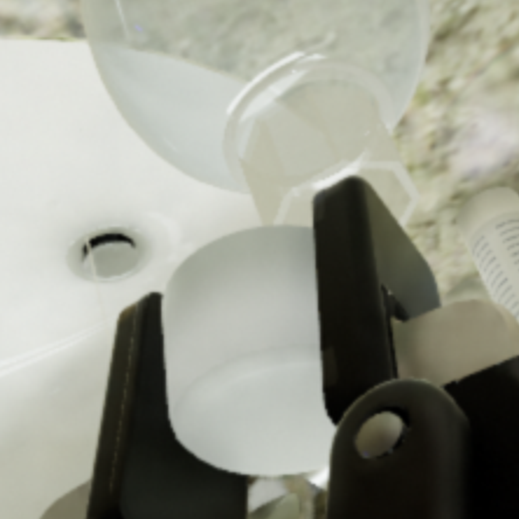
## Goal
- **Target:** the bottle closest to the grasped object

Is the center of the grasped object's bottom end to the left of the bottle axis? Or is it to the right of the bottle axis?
Left

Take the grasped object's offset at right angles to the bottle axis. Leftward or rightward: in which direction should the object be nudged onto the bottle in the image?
Rightward

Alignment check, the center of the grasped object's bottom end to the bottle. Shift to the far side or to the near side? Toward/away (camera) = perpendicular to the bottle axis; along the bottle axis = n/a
Far side

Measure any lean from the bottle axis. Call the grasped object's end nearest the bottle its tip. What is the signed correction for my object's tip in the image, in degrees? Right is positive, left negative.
-7°

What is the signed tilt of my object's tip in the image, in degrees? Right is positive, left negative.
7°

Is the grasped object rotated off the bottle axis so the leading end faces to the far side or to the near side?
Far side

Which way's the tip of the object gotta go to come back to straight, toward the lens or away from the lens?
Toward
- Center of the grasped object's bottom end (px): [271, 302]
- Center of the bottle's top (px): [345, 218]
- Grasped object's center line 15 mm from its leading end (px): [284, 394]
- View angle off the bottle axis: 51°
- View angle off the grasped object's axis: 50°
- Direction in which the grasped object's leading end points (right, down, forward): [-0.14, -0.78, 0.61]
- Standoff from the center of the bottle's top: 14.3 mm
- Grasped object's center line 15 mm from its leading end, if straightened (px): [302, 396]
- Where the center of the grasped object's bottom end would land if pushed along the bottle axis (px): [246, 224]
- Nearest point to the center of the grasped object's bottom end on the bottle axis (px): [375, 292]
